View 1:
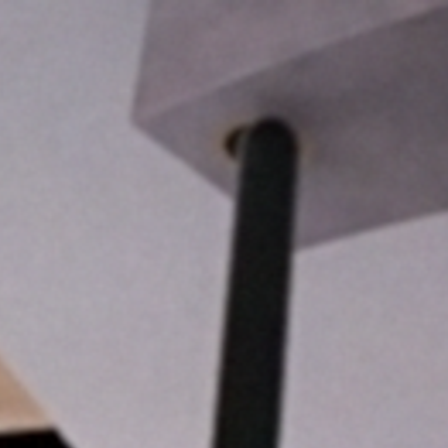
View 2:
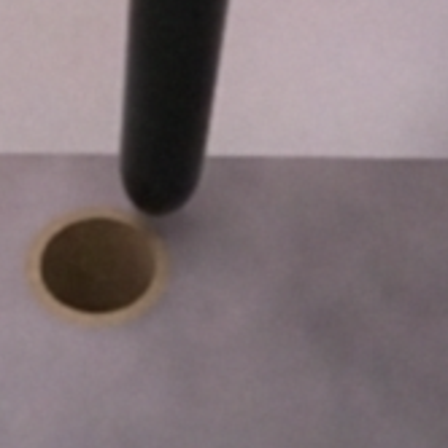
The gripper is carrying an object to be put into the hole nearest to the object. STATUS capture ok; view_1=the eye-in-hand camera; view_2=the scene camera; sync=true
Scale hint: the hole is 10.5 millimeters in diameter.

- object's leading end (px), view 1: (272, 120)
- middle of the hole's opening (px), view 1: (264, 147)
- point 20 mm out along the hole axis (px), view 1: (254, 258)
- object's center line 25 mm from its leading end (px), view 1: (261, 260)
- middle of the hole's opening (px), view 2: (98, 264)
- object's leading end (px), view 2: (156, 207)
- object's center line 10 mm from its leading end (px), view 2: (164, 134)
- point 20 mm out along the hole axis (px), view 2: (96, 117)
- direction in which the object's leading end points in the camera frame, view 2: [-0.11, 0.65, 0.76]
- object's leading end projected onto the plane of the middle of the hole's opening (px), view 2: (156, 216)
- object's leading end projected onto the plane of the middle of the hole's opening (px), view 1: (272, 112)
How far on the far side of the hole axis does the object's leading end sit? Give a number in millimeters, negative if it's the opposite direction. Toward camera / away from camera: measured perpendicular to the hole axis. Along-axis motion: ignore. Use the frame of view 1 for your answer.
-7.5
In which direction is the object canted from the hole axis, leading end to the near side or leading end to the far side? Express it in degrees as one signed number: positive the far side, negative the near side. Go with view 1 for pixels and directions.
2
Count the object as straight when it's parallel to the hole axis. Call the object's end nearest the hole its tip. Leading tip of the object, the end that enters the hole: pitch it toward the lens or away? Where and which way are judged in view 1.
Toward the lens
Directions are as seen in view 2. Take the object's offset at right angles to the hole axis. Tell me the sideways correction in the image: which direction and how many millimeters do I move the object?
Left, 5.2 mm
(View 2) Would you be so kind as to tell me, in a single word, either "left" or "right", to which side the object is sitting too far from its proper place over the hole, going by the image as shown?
right
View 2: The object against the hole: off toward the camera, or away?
away
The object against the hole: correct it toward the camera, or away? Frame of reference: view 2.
toward the camera
